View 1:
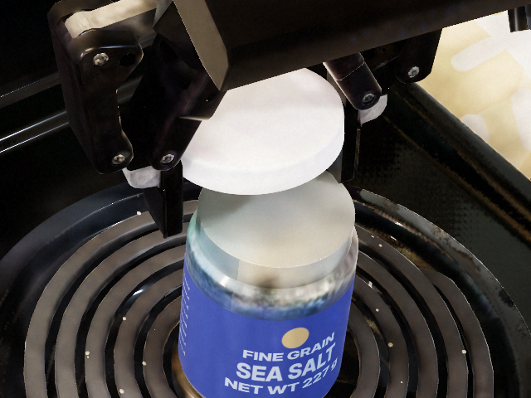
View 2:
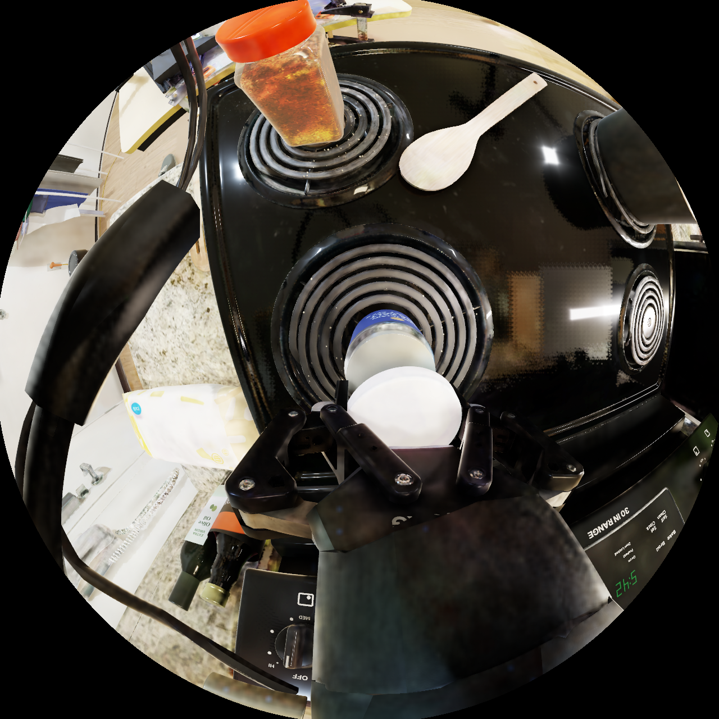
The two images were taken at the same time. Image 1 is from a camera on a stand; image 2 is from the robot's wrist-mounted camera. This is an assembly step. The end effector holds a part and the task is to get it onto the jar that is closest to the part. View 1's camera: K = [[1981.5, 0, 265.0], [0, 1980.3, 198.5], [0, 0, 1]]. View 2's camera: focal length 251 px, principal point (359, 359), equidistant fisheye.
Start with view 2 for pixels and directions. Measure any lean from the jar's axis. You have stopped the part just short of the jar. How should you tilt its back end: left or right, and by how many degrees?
Left, 2°
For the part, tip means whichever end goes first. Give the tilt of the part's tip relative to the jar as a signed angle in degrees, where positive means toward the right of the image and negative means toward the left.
-2°
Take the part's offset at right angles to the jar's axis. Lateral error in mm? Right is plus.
1.4 mm
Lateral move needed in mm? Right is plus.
-1.4 mm
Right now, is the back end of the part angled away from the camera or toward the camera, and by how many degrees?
Away from the camera, 8 degrees
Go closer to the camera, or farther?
Closer.
